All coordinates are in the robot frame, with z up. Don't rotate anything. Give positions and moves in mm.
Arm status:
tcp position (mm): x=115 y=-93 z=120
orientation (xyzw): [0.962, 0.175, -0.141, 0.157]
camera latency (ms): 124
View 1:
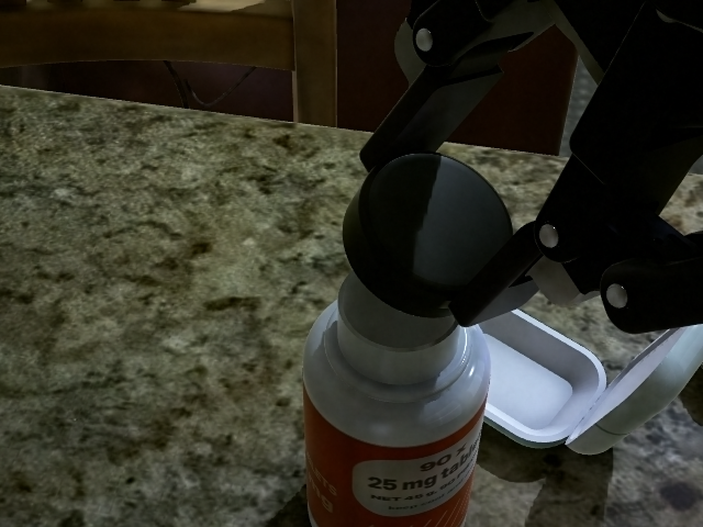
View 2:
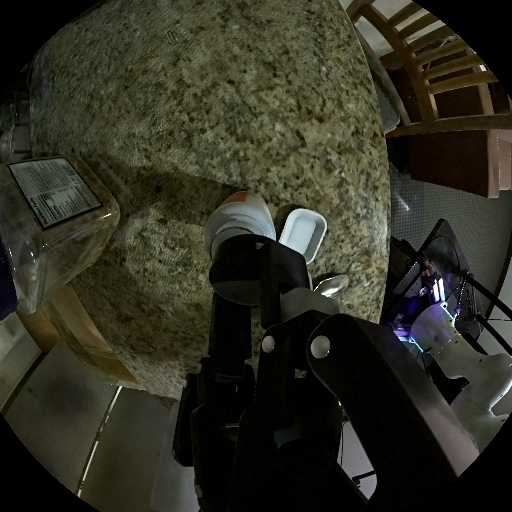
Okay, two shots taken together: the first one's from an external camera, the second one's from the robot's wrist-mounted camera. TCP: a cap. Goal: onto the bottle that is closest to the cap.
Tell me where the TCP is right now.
x=115 y=-93 z=120
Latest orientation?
[0.962, 0.175, -0.141, 0.157]
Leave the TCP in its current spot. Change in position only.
x=0 y=0 z=0
